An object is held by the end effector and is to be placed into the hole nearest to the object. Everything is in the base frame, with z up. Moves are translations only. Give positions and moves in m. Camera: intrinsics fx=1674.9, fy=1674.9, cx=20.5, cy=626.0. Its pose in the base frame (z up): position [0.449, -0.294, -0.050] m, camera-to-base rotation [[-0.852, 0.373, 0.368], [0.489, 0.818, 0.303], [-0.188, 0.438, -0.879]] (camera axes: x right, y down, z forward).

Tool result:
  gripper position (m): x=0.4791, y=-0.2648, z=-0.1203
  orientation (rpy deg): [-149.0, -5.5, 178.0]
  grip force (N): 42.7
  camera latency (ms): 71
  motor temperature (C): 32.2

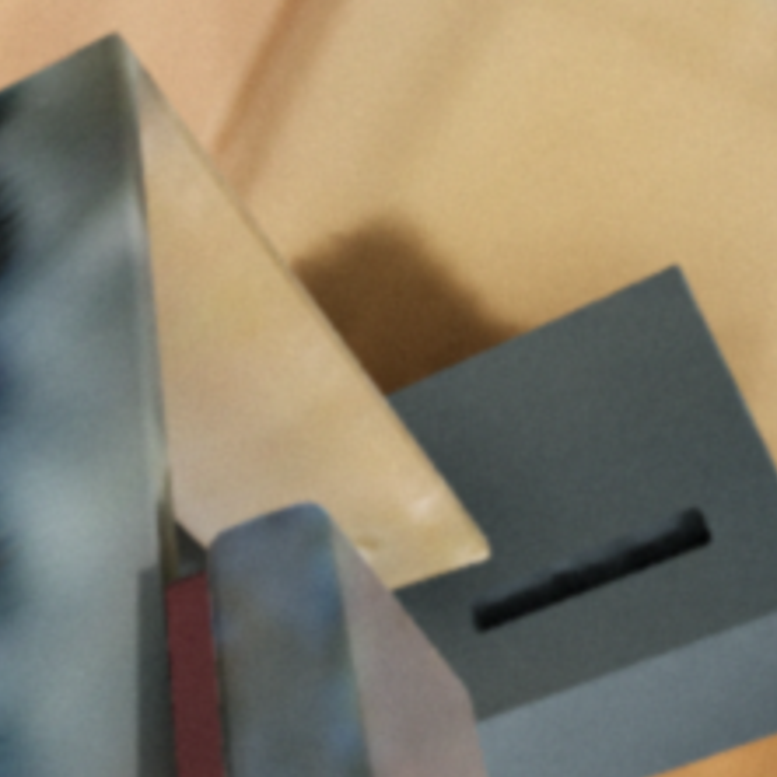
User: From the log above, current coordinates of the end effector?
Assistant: x=0.4791, y=-0.2648, z=-0.1203
